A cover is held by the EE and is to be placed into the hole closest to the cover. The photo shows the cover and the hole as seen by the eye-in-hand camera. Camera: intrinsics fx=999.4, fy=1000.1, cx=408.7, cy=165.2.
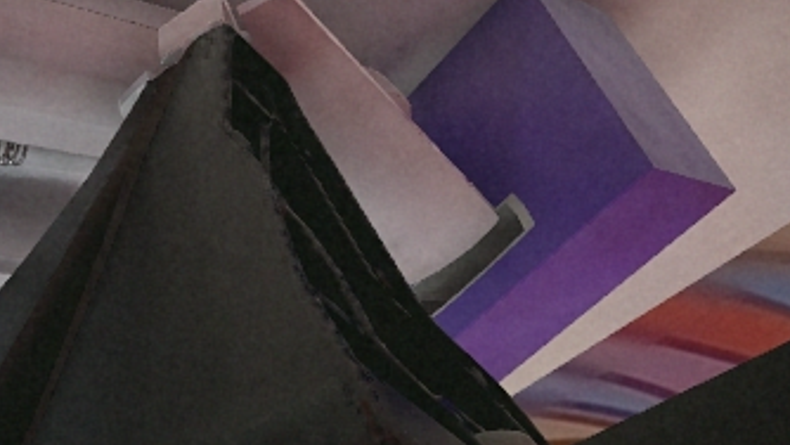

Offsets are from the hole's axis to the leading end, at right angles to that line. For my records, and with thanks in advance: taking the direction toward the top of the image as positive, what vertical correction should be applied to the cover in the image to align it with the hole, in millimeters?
-1 mm
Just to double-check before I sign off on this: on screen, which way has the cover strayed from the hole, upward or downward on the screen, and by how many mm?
Upward, 1 mm
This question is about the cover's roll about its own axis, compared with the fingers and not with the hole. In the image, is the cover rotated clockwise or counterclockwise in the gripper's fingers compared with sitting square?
counterclockwise
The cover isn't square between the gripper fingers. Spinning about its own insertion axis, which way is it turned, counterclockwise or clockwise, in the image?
counterclockwise
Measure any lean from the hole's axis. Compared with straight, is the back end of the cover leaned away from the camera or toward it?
Toward the camera
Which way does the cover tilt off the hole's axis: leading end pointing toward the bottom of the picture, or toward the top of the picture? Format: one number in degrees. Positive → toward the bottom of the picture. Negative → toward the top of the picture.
21.0
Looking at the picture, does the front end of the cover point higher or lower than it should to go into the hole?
lower
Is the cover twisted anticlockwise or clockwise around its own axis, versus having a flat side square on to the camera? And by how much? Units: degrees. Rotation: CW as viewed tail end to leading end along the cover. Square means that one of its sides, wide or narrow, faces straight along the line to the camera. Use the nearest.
20.8° clockwise
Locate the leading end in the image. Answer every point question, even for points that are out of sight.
(440, 262)
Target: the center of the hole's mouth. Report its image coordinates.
(459, 268)
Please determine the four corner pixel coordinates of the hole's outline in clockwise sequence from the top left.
(399, 301), (508, 199), (526, 231), (413, 332)
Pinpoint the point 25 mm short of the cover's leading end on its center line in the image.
(359, 190)
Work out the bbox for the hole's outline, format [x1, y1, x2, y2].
[399, 199, 526, 332]
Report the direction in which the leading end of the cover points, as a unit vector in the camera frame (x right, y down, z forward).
[0.48, 0.48, 0.73]
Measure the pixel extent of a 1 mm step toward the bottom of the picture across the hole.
6.1
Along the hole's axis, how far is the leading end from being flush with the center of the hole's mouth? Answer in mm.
5 mm
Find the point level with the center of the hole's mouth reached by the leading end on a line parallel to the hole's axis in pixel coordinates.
(460, 264)
